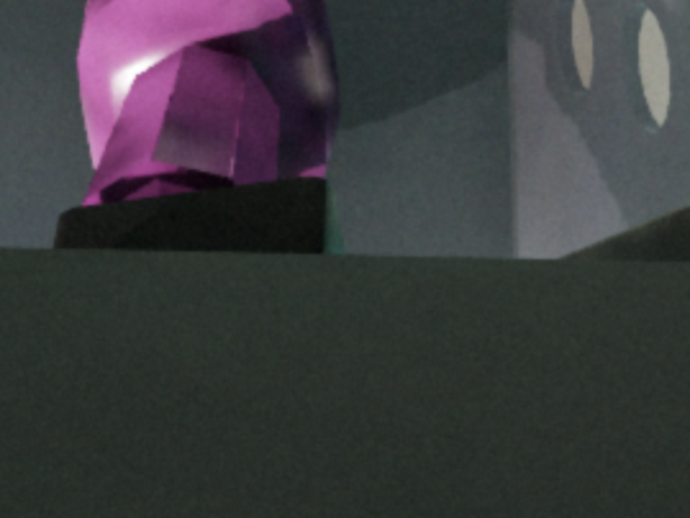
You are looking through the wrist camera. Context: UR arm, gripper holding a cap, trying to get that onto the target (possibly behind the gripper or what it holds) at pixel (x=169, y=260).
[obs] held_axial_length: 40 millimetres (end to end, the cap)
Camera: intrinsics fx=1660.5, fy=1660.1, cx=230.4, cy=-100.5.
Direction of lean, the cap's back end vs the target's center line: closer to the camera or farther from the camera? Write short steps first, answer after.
If it were straight, the cap would be seen about 22° from end-on
It's seen about 32° from end-on
Its back end leans 32 - 22 = 10° farther from the camera, so its leading end points closer to the camera
Answer: farther
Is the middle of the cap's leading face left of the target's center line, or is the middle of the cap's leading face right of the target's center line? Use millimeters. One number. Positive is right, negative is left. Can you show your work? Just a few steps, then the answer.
Leading end at (215, 315), target at (169, 260)
Gap along the axis ≈ 3.2 mm
Pushed straight on, it lands at (217, 298)
Its miss has a component of 53.7 px right
Scale that way ≈ 13.81 px/mm
Offset = 53.7 / 13.81 = 3.9 mm
Answer: 3.9
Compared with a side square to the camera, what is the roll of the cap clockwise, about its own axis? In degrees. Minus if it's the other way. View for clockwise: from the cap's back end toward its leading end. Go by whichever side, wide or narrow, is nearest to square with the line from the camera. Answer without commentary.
-15
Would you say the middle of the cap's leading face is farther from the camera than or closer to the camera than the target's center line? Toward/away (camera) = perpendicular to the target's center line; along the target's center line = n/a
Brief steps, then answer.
Leading end at (215, 315), target at (169, 260)
Gap along the axis ≈ 3.2 mm
Pushed straight on, it lands at (217, 298)
Its miss has a component of 28.9 px farther from the camera
Scale that way ≈ 13.23 px/mm
Offset = 28.9 / 13.23 = 2.2 mm
Answer: farther
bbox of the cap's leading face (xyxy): [52, 172, 373, 449]
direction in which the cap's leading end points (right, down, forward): [0.05, -0.30, 0.95]
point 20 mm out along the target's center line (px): (144, 376)
